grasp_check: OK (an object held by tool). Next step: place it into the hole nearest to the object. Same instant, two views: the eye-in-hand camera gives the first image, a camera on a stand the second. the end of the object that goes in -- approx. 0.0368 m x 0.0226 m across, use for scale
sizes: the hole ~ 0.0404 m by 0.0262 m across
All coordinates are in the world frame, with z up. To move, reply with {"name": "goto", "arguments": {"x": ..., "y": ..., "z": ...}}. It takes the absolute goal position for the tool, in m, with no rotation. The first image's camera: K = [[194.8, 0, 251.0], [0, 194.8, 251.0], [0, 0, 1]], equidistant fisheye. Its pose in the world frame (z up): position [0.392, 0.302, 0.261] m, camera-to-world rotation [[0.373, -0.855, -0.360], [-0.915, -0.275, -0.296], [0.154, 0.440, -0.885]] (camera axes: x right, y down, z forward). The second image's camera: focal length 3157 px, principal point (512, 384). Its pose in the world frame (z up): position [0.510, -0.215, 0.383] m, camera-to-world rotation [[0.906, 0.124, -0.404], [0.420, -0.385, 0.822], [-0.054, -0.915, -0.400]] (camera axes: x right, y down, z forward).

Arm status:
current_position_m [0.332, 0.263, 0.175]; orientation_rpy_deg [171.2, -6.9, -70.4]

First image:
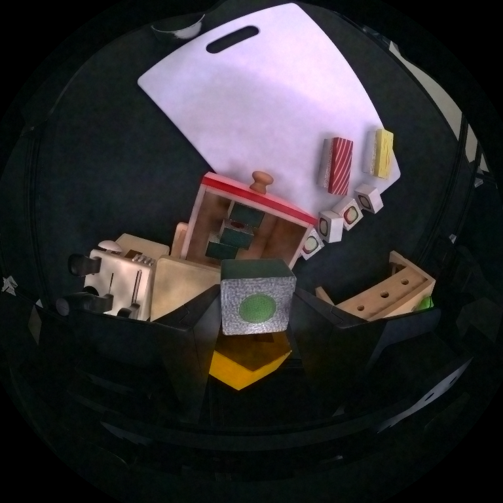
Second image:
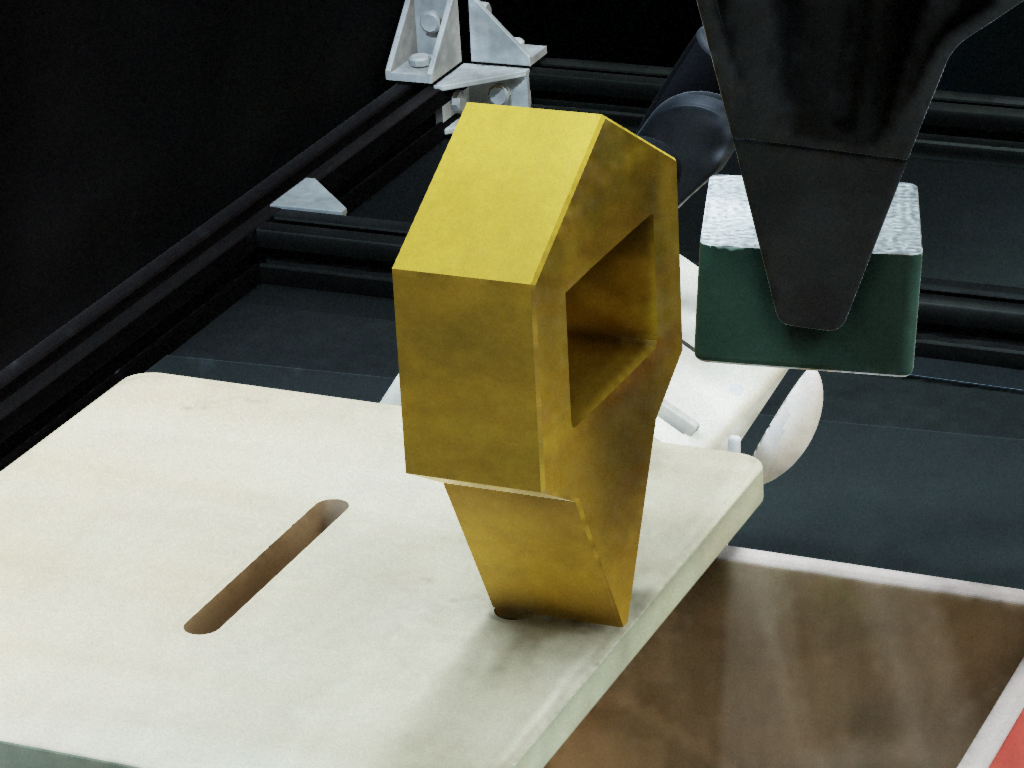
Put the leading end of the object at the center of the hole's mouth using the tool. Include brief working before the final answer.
Now at [0.332, 0.263, 0.175]
Move by [-0.016, -0.002, -0.011]
x: 0.332 - 0.016 = 0.316
y: 0.263 - 0.002 = 0.261
z: 0.175 - 0.011 = 0.164
Answer: {"name": "goto", "arguments": {"x": 0.316, "y": 0.261, "z": 0.164}}
